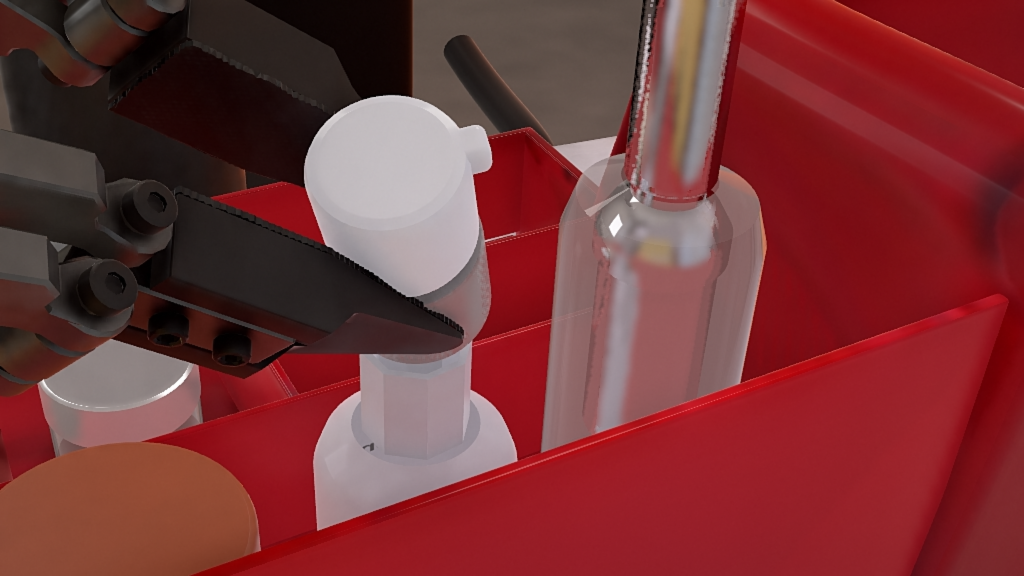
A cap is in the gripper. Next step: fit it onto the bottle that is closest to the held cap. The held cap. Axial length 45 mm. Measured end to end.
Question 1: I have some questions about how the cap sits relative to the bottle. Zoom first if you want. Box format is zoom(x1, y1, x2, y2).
zoom(170, 16, 730, 576)
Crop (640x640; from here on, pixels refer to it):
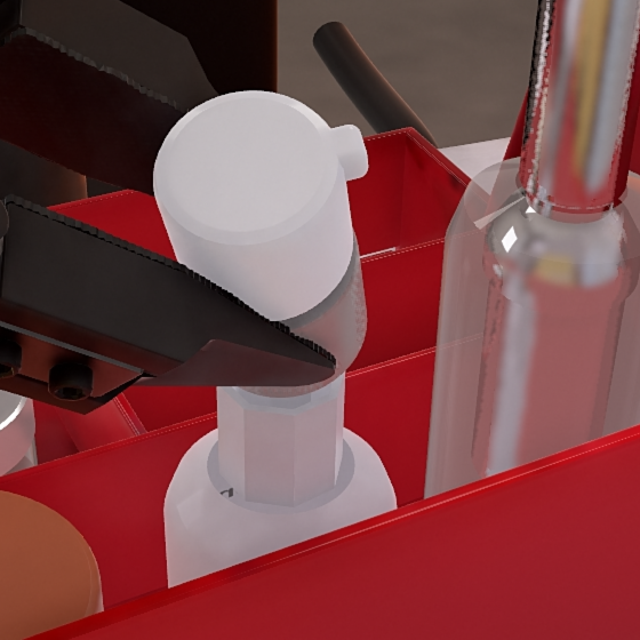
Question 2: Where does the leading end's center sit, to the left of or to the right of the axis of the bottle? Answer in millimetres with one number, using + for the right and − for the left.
0.5
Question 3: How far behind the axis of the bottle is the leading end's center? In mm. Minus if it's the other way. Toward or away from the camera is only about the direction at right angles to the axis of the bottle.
0.2
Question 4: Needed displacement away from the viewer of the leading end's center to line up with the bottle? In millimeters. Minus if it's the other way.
-0.2
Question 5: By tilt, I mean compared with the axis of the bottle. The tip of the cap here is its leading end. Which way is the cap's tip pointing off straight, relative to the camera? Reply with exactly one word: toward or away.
away
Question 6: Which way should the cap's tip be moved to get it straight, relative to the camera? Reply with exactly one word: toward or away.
toward
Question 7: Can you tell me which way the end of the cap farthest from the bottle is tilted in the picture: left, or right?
Left
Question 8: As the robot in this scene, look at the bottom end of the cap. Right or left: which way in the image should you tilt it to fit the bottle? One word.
left
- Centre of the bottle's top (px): [281, 374]
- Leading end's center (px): [285, 325]
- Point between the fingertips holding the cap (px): [324, 299]
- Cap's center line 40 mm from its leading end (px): [251, 184]
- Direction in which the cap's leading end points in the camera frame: [0.04, 0.46, 0.89]
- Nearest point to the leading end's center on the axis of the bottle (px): [281, 326]
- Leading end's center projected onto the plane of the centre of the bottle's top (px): [285, 373]
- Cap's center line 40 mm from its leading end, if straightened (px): [286, 87]
